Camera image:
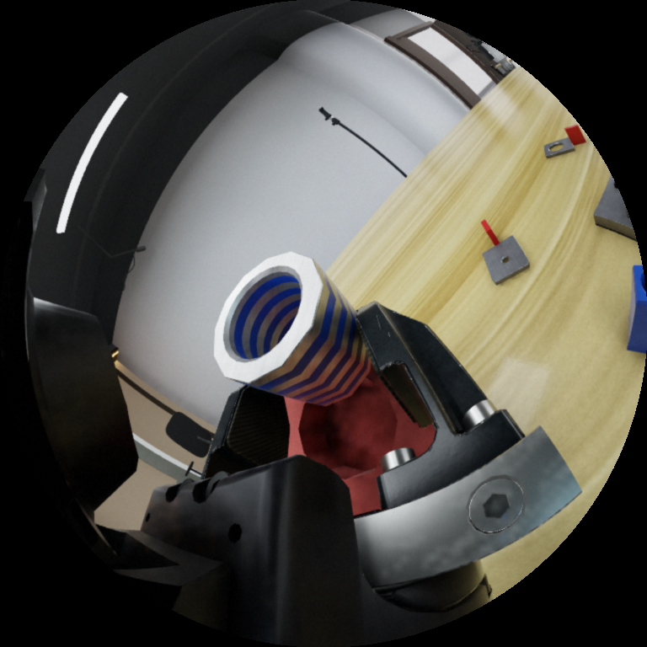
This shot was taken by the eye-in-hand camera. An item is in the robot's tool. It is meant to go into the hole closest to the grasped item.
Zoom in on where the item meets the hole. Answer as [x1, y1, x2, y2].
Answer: [200, 220, 510, 530]
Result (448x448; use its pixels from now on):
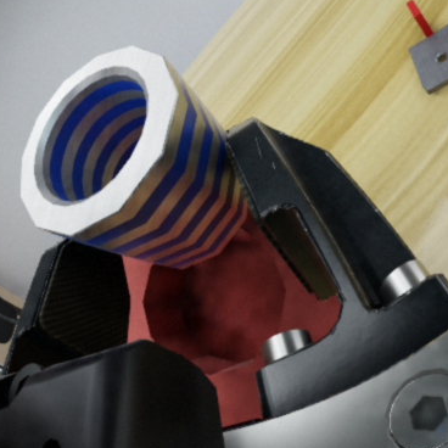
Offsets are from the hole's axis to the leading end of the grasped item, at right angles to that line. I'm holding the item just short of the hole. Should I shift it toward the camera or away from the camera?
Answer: I should shift it toward the camera.
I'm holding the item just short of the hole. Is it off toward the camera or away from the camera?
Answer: It's off away from the camera.
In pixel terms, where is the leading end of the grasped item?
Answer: (181, 195)
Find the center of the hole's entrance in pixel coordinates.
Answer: (207, 298)
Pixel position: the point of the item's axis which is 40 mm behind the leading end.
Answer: (95, 138)
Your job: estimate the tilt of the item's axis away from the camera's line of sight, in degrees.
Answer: 35°
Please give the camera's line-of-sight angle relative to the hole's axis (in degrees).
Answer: 25°
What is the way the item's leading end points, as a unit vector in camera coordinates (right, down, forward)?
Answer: [0.49, 0.43, 0.76]
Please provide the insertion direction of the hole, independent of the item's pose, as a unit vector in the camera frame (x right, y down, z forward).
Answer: [0.49, 0.43, 0.75]
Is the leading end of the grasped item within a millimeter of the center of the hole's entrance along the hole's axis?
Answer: no
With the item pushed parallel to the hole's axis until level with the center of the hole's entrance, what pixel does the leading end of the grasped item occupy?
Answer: (196, 205)
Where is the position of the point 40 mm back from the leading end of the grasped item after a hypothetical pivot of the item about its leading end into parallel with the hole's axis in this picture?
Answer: (95, 137)
